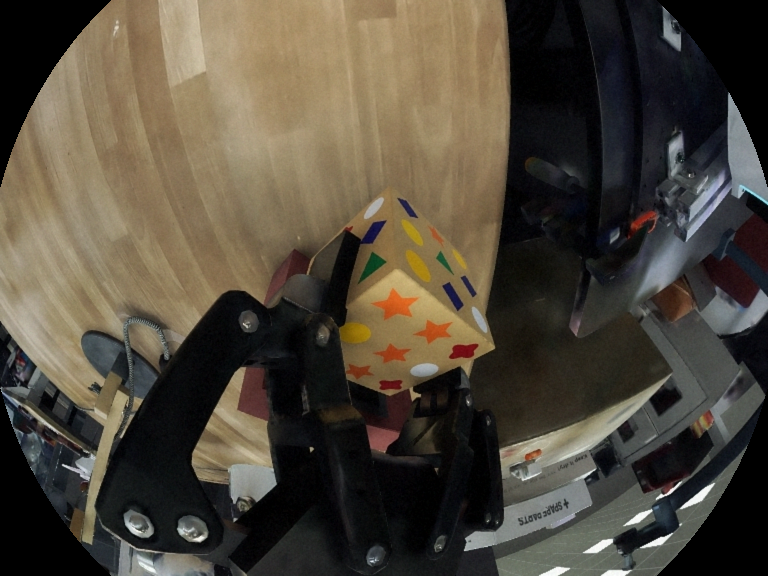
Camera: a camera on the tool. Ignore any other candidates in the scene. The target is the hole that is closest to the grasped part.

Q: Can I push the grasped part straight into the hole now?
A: No. Tilt the grasped part's tail end 4 deg toward the top of the picture and 7 deg further from the camera, pivoting on its leading end. Move the grasped part 6 mm toward the bottom of the picture and 11 mm further from the camera. Then push it straight in.

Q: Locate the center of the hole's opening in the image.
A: (338, 348)

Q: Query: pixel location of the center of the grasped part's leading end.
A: (347, 327)

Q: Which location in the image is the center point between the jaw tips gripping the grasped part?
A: (394, 279)

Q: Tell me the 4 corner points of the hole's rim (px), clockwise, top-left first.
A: (300, 290), (370, 332), (380, 408), (288, 372)

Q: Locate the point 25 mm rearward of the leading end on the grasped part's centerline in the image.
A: (384, 301)

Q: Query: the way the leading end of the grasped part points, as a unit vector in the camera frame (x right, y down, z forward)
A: [-0.71, 0.51, 0.48]

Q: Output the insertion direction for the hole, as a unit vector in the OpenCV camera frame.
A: [-0.71, 0.60, 0.37]

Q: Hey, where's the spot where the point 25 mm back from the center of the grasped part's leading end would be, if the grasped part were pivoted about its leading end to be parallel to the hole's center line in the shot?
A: (384, 296)
